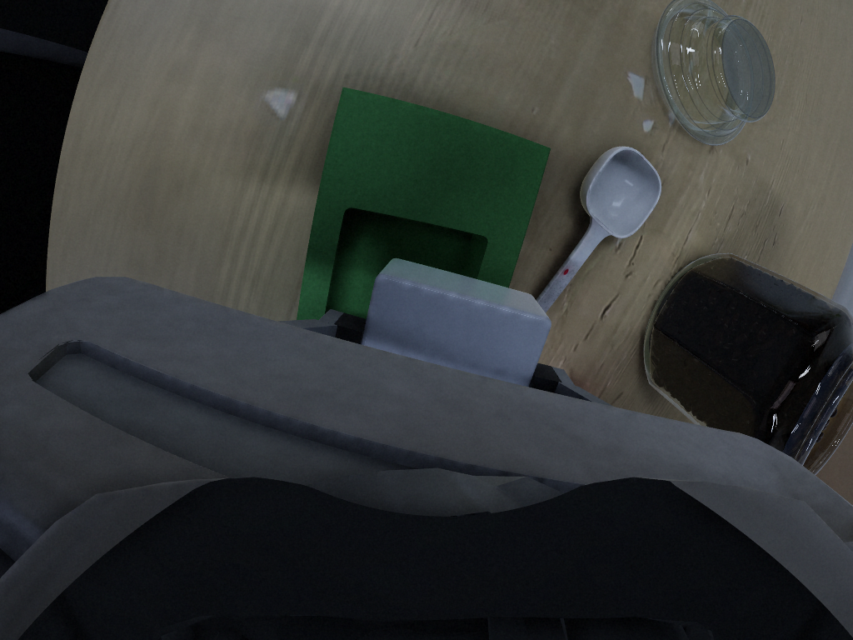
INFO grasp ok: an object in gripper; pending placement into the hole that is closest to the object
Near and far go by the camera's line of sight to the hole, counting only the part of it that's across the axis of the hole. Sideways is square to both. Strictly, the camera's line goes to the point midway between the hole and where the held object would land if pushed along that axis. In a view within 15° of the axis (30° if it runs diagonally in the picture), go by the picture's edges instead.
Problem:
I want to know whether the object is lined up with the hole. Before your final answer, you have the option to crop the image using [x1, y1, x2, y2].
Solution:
[250, 100, 630, 480]
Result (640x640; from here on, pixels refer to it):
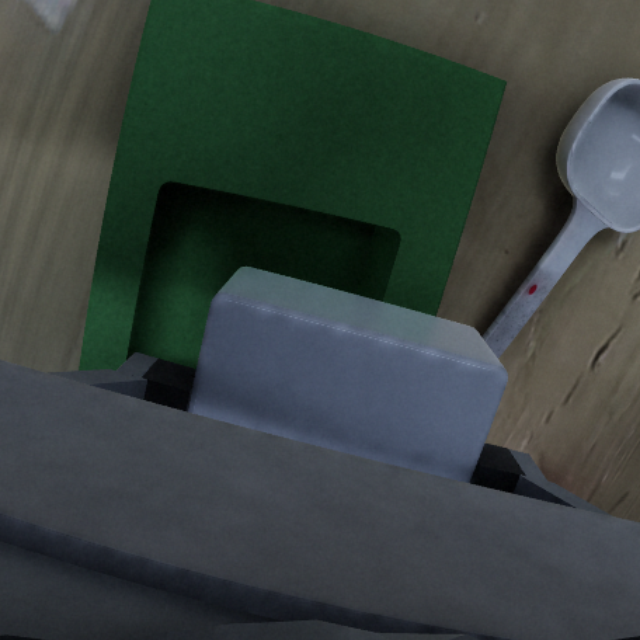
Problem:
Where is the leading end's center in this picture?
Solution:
(328, 410)
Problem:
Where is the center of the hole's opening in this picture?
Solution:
(258, 324)
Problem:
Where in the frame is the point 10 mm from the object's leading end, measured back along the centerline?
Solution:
(327, 427)
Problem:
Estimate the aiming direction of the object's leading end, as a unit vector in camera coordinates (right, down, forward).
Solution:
[0.06, -0.32, 0.95]
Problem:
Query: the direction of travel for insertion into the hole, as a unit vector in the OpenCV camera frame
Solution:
[-0.23, -0.41, 0.89]
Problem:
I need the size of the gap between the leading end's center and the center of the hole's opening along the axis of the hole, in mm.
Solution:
13
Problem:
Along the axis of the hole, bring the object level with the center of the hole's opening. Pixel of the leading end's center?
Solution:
(314, 385)
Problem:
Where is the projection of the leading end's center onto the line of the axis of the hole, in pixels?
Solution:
(269, 345)
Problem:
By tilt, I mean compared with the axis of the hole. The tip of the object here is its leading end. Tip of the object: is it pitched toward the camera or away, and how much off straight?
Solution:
Away, 13°
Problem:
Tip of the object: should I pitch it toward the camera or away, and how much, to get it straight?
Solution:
Toward, 13°
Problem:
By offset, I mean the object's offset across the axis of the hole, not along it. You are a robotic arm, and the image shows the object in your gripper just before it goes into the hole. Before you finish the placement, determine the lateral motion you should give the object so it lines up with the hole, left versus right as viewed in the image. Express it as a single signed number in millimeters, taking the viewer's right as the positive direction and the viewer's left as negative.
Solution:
-5 mm
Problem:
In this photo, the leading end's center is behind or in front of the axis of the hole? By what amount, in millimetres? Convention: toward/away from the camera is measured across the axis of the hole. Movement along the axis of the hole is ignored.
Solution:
21 mm behind
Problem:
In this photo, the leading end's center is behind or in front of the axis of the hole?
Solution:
behind
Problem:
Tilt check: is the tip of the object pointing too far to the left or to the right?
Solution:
right
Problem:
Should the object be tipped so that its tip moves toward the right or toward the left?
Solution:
Its tip should move toward the left.
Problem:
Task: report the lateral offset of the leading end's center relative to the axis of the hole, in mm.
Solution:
22
